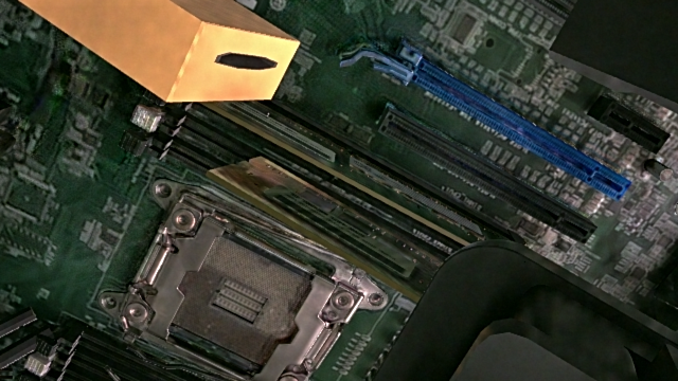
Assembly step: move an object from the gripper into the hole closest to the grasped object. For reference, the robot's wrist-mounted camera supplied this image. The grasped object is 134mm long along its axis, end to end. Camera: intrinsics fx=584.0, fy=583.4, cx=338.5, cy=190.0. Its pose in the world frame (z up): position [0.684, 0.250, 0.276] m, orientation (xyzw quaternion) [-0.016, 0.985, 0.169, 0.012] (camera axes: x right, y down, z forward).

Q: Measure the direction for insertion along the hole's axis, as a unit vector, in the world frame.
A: [0.84, -0.43, -0.34]
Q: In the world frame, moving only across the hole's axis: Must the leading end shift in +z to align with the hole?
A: no
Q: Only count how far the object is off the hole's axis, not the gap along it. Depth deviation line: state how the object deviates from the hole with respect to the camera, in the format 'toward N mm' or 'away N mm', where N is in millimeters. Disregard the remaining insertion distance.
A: toward 1.6 mm
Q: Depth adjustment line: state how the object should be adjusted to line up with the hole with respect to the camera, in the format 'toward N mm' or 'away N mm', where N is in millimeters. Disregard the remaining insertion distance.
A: away 1.6 mm
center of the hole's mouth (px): (249, 62)
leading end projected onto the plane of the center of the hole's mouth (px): (196, 137)
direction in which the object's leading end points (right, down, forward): [-0.85, -0.49, 0.18]
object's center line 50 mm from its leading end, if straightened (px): (390, 271)
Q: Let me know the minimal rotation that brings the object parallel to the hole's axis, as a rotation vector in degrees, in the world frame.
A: [0, 2, -3]
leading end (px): (235, 164)
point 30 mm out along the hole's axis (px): (338, 119)
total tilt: 4 degrees
